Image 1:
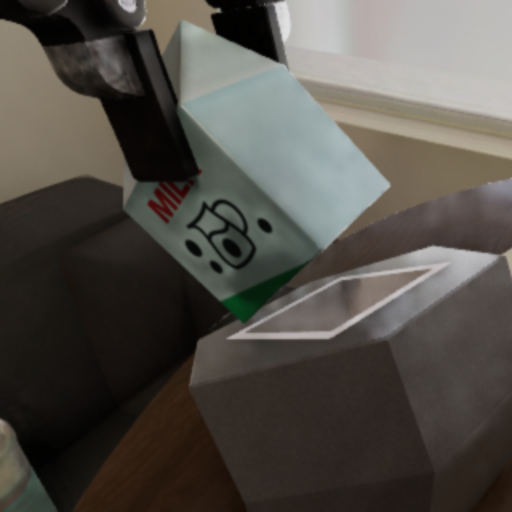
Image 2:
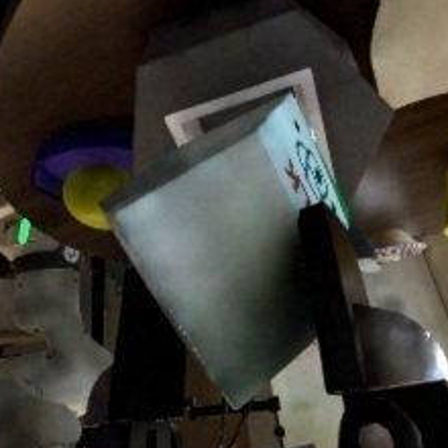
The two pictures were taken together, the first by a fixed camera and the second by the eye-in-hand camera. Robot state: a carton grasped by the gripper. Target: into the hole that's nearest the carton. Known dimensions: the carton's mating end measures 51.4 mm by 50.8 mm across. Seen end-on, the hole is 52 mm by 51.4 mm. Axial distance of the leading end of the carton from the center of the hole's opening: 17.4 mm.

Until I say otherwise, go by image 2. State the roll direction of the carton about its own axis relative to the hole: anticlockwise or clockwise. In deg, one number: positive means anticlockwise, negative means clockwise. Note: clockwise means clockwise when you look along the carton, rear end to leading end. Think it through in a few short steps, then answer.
Across its leading end, its midline runs from (232, 119) to (290, 231)
Matched to the hole, that would run from (244, 115) to (278, 233)
So it's rolled about 12° anticlockwise
So: 12

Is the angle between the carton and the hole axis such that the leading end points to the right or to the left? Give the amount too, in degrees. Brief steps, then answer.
Leading end at (262, 177)
50 mm back along its center line: (221, 248)
If it were straight, that would be at (285, 283)
The difference has a component of 54.0 px to the left
At about 3.65 px/mm, that's 54.0 / 3.65 = 14.8 mm
Its rear end leans asin(14.8 / 50) = 17° that way, so its leading end points to the right
So: Right, 17 deg

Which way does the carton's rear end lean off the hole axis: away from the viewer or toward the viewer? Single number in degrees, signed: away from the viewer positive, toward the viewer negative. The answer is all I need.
-17
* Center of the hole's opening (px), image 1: (336, 301)
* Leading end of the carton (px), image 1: (319, 255)
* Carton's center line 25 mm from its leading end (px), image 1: (267, 201)
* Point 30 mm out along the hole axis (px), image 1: (306, 220)
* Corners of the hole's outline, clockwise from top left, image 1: (241, 333), (340, 280), (434, 267), (332, 331)
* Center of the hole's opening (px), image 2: (256, 155)
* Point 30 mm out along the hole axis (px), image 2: (266, 199)
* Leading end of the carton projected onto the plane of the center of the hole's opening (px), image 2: (257, 153)
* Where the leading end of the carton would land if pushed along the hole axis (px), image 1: (336, 300)

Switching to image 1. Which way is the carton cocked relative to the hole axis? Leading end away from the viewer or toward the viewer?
Toward
